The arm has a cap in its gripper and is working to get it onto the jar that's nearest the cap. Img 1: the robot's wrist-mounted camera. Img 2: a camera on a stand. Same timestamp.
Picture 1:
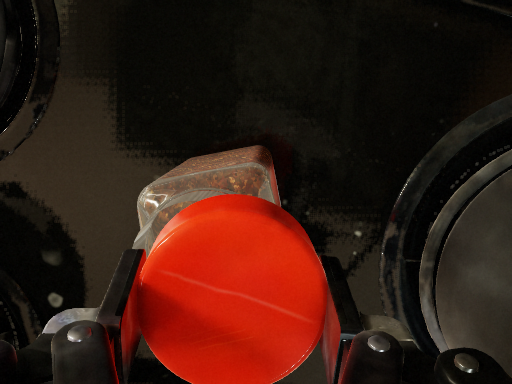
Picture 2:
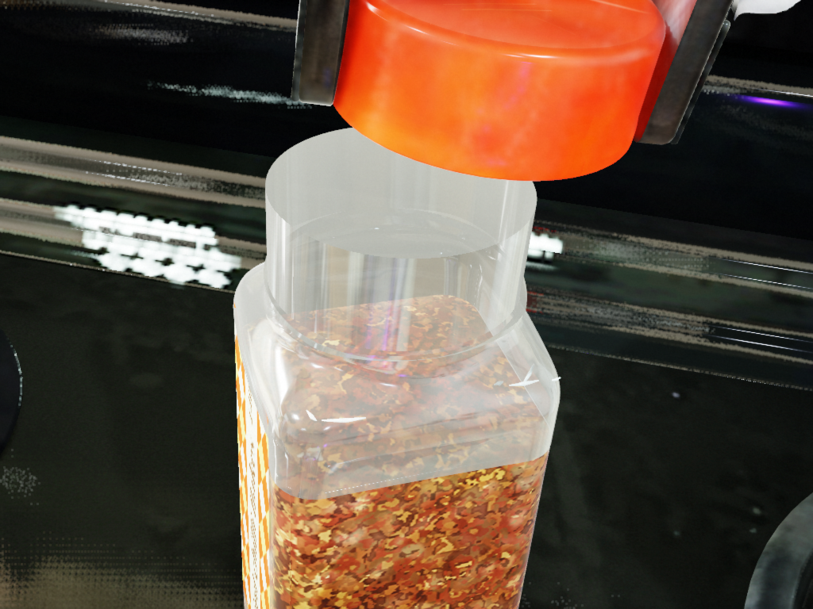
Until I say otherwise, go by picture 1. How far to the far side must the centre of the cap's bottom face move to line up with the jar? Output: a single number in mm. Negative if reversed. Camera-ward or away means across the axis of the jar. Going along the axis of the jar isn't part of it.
7.4
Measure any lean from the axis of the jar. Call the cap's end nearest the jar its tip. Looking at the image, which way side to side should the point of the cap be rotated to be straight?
Right
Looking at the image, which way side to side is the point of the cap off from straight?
Left
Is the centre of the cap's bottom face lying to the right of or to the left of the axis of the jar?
right
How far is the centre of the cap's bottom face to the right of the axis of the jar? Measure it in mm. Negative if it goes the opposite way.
11.9
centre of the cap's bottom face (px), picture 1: (233, 276)
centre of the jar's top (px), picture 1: (198, 269)
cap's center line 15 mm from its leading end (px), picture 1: (232, 295)
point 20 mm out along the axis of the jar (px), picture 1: (188, 290)
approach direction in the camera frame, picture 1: [0.04, -0.18, 0.98]
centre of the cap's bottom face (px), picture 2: (480, 106)
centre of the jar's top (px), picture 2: (402, 183)
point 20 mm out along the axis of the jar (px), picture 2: (409, 82)
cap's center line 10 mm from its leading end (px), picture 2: (491, 54)
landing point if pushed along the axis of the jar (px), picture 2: (472, 176)
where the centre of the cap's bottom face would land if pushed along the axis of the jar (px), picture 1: (236, 262)
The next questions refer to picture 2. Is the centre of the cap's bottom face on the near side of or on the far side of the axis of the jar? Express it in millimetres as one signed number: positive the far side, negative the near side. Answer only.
5.4
